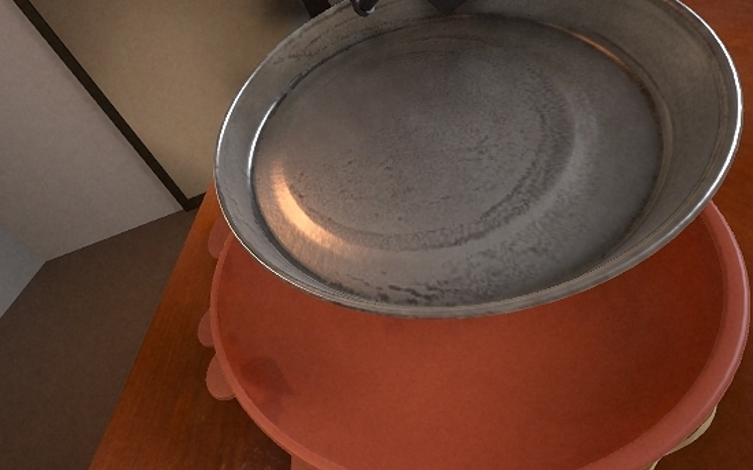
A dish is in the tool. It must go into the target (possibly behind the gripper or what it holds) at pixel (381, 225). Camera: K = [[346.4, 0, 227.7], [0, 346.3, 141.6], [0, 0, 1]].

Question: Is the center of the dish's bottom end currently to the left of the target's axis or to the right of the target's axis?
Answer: Right
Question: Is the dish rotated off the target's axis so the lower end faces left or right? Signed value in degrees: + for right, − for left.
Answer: -2
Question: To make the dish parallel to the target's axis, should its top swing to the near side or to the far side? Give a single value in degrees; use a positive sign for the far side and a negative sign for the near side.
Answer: +19
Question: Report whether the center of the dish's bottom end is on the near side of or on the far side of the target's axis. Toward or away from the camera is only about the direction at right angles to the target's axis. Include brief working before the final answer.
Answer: Lower end at (397, 132), target at (381, 225)
Gap along the axis ≈ 24.6 mm
Pushed straight in, it lands at (420, 180)
Its miss has a component of 29.8 px to the far side
Scale that way ≈ 1.79 px/mm
Offset = 29.8 / 1.79 = 16.6 mm
Final answer: Far side
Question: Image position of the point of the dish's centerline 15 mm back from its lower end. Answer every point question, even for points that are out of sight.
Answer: (388, 106)
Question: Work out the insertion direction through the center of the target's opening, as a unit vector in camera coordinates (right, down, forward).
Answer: [0.53, 0.77, 0.35]
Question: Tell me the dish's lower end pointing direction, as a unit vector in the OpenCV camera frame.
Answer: [0.52, 0.59, 0.62]
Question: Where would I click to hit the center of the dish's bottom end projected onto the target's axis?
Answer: (355, 177)
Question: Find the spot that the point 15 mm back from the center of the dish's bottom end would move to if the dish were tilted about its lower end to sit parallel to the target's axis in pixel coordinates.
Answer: (382, 100)
